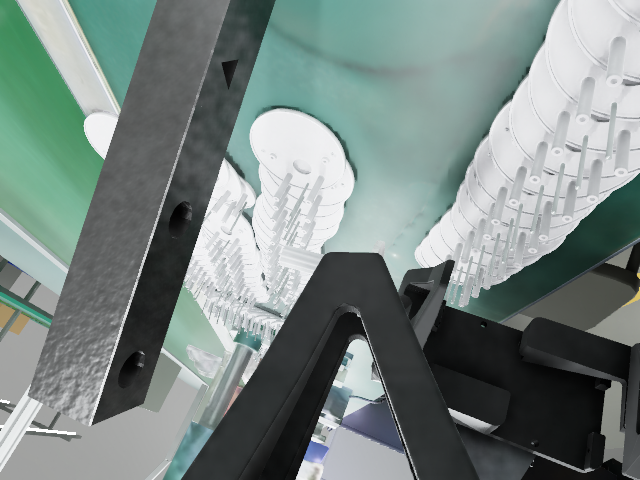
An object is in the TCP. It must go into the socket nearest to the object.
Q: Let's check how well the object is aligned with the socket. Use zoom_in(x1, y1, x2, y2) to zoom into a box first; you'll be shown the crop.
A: zoom_in(170, 150, 400, 380)
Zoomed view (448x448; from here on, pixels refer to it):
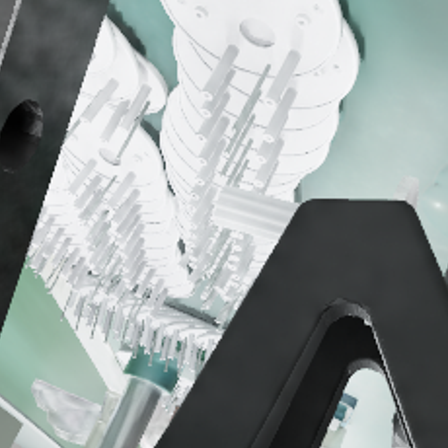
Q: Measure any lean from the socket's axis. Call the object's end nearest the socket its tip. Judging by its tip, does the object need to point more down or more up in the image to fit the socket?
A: up
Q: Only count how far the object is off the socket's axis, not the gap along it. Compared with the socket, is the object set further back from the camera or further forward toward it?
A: Further back
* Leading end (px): [221, 204]
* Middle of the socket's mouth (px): [20, 136]
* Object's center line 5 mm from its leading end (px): [254, 213]
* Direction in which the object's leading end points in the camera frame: [-0.94, -0.24, 0.25]
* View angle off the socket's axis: 59 degrees
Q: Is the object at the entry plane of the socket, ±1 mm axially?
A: No
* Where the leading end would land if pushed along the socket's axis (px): [31, 139]
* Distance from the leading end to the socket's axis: 3.2 mm
